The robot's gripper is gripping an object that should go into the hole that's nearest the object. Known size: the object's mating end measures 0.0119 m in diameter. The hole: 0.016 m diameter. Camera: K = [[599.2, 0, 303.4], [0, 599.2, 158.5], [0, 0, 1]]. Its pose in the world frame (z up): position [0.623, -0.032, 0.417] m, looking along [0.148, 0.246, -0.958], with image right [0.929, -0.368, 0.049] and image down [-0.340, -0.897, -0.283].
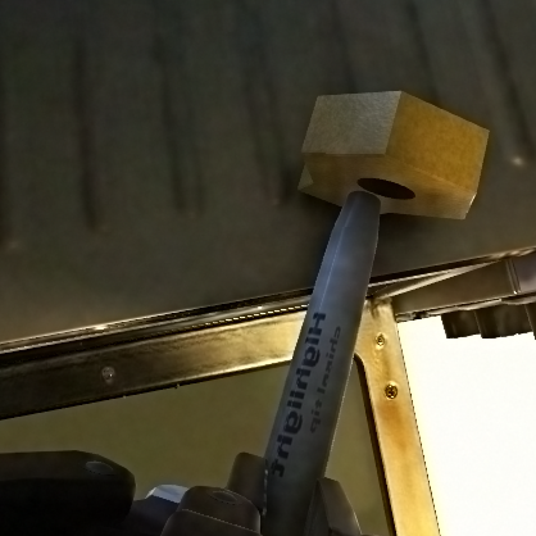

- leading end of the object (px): (364, 198)
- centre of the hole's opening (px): (385, 188)
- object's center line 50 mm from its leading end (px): (316, 382)
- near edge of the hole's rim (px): (388, 180)
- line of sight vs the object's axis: 63.1°
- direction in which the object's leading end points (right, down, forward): [0.28, -0.83, 0.48]
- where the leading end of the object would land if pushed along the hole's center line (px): (367, 188)

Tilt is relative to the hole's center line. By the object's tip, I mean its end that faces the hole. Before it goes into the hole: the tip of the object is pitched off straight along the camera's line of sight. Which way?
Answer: Away from the lens

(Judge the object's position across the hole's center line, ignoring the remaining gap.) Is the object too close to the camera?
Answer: No.

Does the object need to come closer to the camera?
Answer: Yes.

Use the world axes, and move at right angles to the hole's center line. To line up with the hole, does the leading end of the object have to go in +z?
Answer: yes

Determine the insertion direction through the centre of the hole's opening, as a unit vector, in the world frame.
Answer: [0.61, 0.79, 0.00]

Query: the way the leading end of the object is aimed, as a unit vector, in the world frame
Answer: [0.61, 0.76, -0.21]

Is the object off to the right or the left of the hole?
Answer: It's off to the left.

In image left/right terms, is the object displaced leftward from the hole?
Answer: Yes

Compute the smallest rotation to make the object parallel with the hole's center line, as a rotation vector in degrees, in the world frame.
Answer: [10, -8, 1]

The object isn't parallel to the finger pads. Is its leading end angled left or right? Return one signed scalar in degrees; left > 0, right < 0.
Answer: -0.5
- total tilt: 12.4°
